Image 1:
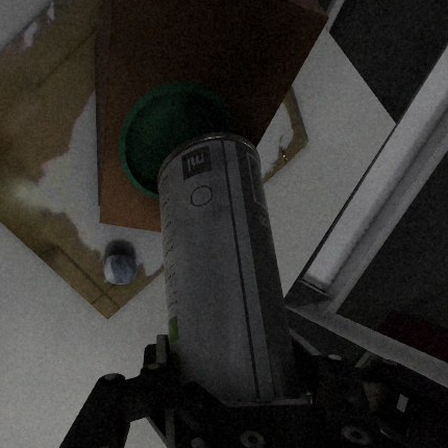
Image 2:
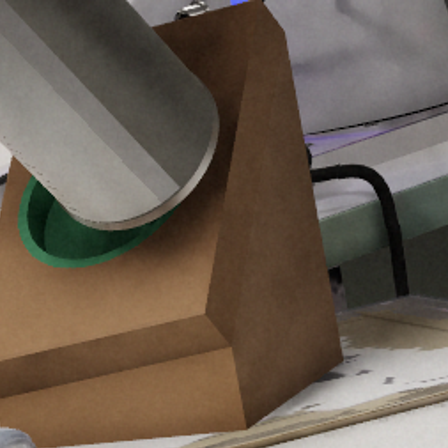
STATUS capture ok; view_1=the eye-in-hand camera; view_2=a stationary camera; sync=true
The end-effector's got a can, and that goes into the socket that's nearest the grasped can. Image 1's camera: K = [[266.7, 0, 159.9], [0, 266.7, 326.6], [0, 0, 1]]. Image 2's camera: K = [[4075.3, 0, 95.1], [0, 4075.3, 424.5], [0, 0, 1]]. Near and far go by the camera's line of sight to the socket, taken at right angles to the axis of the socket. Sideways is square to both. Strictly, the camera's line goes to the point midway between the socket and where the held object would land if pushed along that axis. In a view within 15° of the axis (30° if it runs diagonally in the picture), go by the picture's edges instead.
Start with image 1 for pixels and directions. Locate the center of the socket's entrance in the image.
(176, 152)

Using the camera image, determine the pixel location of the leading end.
(207, 179)

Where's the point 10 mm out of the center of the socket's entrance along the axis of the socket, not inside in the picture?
(177, 162)

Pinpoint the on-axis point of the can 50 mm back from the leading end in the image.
(215, 247)

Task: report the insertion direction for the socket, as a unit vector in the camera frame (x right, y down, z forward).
[-0.04, -0.91, 0.41]

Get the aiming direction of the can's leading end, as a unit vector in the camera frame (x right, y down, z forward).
[-0.06, -0.97, 0.24]

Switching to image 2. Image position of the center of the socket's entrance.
(108, 183)

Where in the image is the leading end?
(134, 147)

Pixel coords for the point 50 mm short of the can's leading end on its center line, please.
(67, 76)

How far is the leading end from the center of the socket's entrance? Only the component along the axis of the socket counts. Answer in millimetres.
16.7 mm

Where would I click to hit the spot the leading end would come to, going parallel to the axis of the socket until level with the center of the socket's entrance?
(157, 176)

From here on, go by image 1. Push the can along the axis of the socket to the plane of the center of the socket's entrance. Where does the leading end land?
(204, 163)

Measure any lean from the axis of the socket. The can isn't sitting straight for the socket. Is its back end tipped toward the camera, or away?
Away

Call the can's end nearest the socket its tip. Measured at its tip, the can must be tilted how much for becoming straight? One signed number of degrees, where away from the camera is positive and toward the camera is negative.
+10°

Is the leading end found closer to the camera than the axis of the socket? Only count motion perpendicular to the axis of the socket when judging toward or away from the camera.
No

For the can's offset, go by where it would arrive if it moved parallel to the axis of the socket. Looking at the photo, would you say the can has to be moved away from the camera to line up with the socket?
No

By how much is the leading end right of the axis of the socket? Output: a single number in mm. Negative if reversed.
17.4

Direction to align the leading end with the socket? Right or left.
Left
